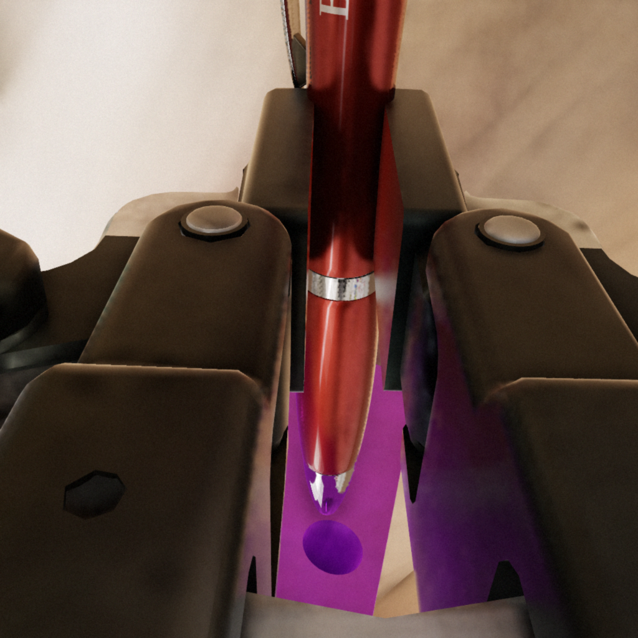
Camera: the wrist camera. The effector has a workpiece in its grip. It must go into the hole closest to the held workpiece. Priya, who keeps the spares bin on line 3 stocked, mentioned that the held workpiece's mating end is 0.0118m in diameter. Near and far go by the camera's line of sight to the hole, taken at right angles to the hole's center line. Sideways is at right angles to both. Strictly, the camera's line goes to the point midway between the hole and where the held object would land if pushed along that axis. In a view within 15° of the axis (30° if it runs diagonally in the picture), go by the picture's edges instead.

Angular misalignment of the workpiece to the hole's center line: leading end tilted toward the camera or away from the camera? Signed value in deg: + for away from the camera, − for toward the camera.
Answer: +5
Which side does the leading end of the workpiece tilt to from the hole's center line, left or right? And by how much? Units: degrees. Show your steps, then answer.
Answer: Leading end at (326, 508)
50 mm back along its center line: (341, 295)
If it were straight, that would be at (420, 305)
The difference has a component of 74.1 px left
At about 6.56 px/mm, that's 74.1 / 6.56 = 11.3 mm
Its rear end leans asin(11.3 / 50) = 13° that way, so its leading end points right
Answer: right, 13°
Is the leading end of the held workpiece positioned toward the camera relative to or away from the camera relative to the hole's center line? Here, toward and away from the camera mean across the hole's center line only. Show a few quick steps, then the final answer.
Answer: Leading end at (326, 508), hole at (332, 546)
Gap along the axis ≈ 7.0 mm
Pushed straight in, it lands at (316, 530)
Its miss has a component of 6.8 px away from the camera
Scale that way ≈ 4.04 px/mm
Offset = 6.8 / 4.04 = 1.7 mm
Answer: away
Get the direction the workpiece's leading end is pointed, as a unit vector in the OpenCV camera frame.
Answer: [-0.04, 0.80, 0.59]
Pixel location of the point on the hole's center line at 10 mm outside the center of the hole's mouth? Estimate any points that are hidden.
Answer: (348, 515)
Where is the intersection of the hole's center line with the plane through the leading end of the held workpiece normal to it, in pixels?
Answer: (343, 524)
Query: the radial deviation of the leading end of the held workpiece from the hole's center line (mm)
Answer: 4.6 mm
